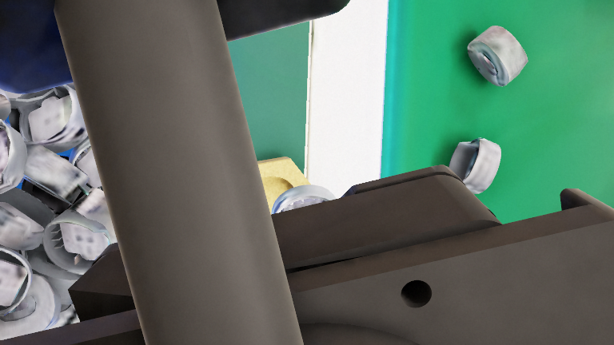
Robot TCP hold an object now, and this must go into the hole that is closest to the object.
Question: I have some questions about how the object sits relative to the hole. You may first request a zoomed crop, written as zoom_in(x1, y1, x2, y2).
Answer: zoom_in(210, 130, 390, 310)
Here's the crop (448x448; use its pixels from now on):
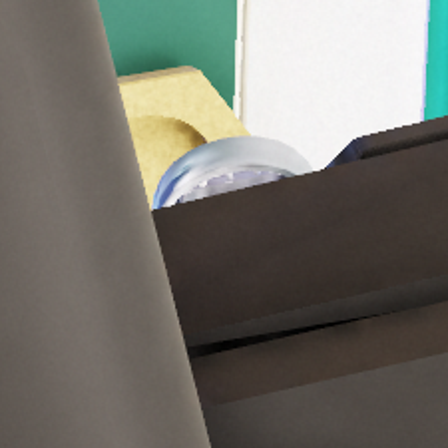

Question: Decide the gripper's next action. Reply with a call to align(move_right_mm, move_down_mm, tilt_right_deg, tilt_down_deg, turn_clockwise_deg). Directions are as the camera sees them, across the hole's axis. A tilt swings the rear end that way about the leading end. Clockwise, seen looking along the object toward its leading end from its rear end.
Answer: align(-6.0, 7.0, 7, -9, 0)
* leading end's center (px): (242, 231)
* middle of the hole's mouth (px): (148, 203)
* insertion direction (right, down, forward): [-0.19, -0.10, 0.98]

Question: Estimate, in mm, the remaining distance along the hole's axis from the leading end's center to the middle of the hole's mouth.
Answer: Can't tell exactly when looking along the axis: about 42 to 67 mm. A look from the side would settle it.
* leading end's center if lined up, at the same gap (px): (200, 282)
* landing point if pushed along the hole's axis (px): (180, 165)
